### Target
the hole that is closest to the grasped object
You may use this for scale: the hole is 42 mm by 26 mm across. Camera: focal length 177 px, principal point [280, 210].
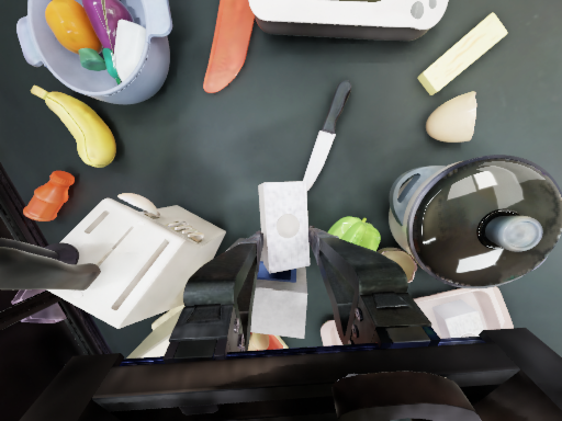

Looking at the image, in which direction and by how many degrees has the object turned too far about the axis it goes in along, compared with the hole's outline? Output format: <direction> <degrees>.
counterclockwise 23.7
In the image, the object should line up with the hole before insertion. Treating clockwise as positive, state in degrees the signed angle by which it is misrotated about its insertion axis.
-23.7°
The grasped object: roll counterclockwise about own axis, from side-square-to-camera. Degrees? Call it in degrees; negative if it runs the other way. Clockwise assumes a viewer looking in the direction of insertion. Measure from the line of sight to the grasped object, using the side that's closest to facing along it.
+18.4
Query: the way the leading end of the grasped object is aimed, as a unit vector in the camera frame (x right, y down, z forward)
[0.06, 1.00, 0.08]
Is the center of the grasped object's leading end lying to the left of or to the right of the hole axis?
right
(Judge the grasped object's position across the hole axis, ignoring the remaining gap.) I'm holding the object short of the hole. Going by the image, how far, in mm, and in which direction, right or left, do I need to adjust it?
16.4 mm, left
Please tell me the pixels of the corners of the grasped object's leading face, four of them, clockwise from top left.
[263, 264], [300, 258], [310, 265], [269, 273]
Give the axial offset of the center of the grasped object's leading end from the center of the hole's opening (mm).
6.1 mm
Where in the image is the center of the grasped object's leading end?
[286, 265]
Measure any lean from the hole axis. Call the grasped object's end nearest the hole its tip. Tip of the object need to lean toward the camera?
No
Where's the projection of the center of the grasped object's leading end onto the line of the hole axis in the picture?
[267, 263]
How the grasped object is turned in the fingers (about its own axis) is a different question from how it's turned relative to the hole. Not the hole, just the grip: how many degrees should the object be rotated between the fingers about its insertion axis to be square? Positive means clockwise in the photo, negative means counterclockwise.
17.1°
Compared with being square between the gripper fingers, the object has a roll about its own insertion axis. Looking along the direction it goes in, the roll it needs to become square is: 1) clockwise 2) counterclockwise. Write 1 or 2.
1
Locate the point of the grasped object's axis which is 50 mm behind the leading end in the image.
[283, 208]
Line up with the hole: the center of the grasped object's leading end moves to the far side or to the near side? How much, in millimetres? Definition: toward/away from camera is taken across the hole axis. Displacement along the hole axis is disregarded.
far side, 2.1 mm
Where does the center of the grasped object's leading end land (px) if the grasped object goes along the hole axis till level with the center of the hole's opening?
[285, 271]
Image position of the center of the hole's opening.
[267, 270]
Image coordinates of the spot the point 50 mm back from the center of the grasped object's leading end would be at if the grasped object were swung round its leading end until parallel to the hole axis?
[289, 208]
